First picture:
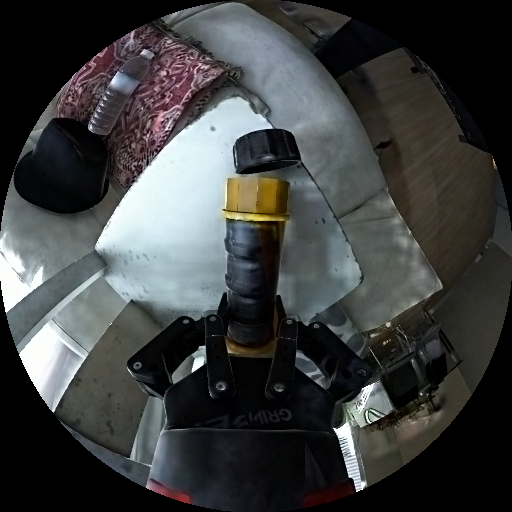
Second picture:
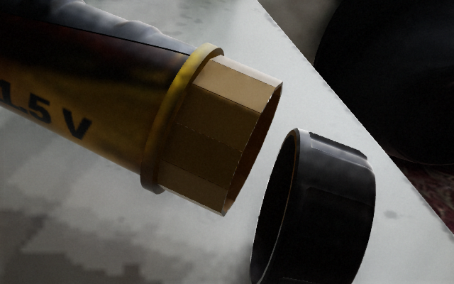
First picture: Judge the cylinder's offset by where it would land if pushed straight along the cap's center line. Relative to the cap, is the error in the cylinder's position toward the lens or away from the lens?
Toward the lens
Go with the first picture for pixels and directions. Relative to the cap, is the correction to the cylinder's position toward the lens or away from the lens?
Away from the lens
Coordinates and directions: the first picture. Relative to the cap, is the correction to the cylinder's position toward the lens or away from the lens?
Away from the lens
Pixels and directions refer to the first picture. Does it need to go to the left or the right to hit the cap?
right
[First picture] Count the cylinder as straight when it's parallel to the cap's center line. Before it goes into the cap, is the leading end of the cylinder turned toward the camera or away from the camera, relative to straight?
away
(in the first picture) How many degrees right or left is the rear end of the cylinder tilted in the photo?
14° left.
